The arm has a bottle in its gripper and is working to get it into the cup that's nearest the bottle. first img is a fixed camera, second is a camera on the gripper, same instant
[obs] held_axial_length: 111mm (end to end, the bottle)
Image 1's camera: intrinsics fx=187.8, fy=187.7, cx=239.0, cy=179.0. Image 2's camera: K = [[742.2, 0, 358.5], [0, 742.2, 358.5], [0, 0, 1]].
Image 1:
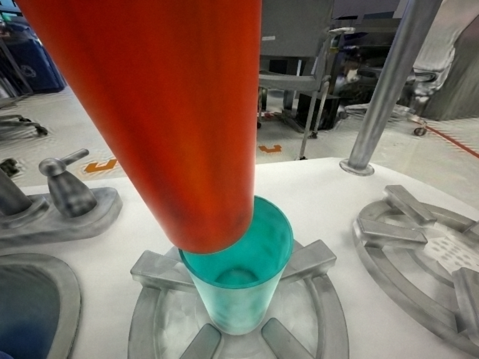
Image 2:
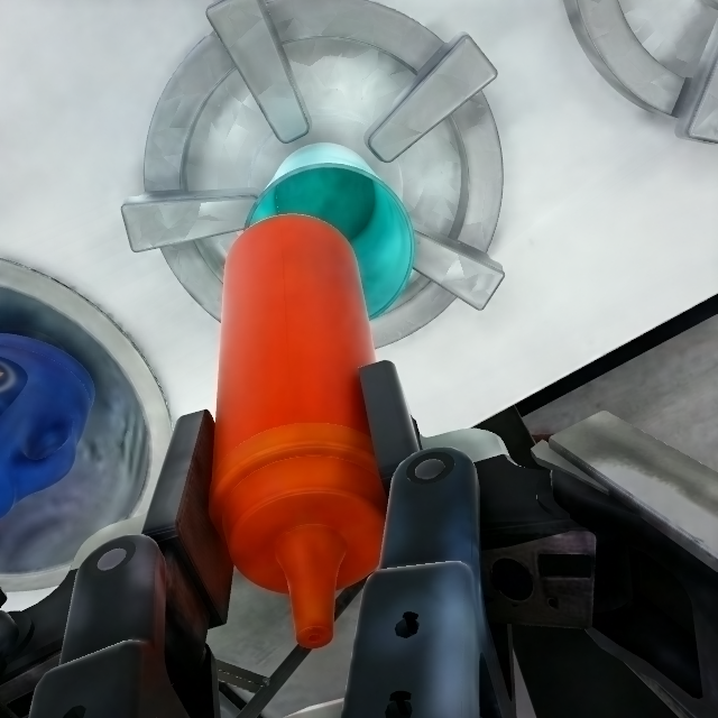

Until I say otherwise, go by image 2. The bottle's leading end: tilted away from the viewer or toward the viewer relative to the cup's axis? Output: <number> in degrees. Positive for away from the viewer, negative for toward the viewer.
-12

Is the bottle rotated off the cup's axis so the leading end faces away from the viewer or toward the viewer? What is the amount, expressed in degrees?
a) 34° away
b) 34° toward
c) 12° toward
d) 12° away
c

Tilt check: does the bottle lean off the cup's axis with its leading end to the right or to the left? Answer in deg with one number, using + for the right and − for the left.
-3

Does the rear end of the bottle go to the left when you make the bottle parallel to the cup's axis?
Yes

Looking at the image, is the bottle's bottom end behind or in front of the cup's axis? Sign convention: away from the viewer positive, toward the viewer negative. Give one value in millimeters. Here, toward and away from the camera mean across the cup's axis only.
3.0
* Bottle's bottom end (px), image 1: (209, 211)
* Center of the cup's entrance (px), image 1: (235, 228)
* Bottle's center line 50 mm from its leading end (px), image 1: (173, 81)
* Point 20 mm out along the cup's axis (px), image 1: (235, 193)
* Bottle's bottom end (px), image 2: (291, 272)
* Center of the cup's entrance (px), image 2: (329, 251)
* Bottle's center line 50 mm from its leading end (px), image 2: (301, 390)
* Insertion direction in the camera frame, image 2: [-0.06, -0.42, 0.91]
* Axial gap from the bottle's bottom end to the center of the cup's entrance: 9.7 mm
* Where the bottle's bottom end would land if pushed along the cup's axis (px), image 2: (292, 261)
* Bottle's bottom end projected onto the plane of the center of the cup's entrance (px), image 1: (211, 226)

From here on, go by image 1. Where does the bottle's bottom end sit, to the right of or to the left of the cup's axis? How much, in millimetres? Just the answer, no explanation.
Left, 10.6 mm

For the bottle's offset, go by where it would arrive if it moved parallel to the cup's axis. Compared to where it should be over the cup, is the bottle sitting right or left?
left
